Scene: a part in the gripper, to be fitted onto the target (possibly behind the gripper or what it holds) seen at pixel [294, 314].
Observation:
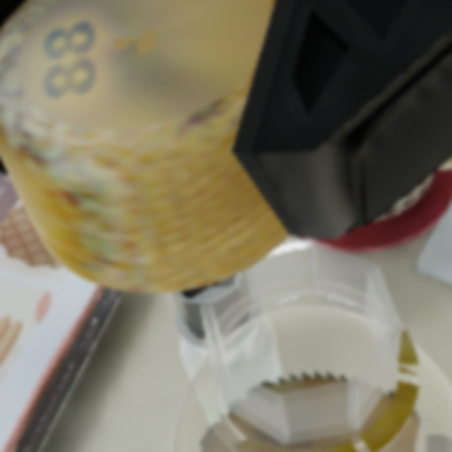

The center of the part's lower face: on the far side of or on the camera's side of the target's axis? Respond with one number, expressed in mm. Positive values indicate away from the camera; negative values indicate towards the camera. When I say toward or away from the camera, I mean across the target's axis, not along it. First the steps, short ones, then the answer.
Leading end at (168, 175), target at (294, 314)
Gap along the axis ≈ 23.7 mm
Pushed straight on, it lands at (207, 297)
Its miss has a component of 35.5 px away from the camera
Scale that way ≈ 6.25 px/mm
Offset = 35.5 / 6.25 = 5.7 mm
=> 5.7
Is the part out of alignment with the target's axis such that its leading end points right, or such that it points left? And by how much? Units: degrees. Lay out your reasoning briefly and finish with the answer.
Leading end at (168, 175)
10 mm back along its center line: (153, 100)
If it were straight, that would be at (144, 99)
The difference has a component of 8.2 px right
At about 10.71 px/mm, that's 8.2 / 10.71 = 0.8 mm
Its top leans asin(0.8 / 10) = 5° that way, so its leading end points left
=> left, 5°
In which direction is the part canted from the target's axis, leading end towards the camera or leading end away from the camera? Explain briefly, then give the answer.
Leading end at (168, 175)
10 mm back along its center line: (153, 100)
If it were straight, that would be at (144, 99)
The difference has a component of 2.9 px towards the camera
At about 6.8 px/mm, that's 2.9 / 6.8 = 0.4 mm
Its top leans asin(0.4 / 10) = 2° that way, so its leading end points away from the camera
=> away
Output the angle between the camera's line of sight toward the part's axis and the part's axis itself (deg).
44°
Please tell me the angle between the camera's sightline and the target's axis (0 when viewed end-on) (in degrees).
32°
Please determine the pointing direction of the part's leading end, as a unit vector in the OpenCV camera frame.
[0.20, 0.50, 0.84]
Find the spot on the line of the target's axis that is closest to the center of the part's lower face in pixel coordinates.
(279, 187)
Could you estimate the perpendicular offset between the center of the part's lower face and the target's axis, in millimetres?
12.0 mm
